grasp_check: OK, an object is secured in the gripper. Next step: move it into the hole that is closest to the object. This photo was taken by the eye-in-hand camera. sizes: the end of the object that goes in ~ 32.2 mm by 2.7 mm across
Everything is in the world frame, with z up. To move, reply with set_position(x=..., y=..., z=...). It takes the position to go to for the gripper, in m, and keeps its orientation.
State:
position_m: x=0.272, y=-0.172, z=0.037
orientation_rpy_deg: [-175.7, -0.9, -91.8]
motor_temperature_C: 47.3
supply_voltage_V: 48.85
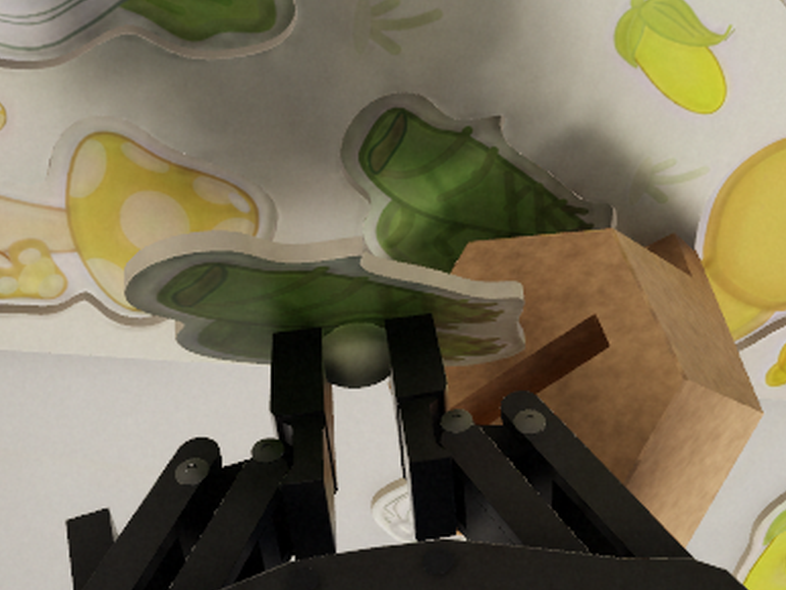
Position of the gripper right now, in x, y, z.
x=0.272, y=-0.172, z=0.037

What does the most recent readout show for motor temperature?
47.3 C
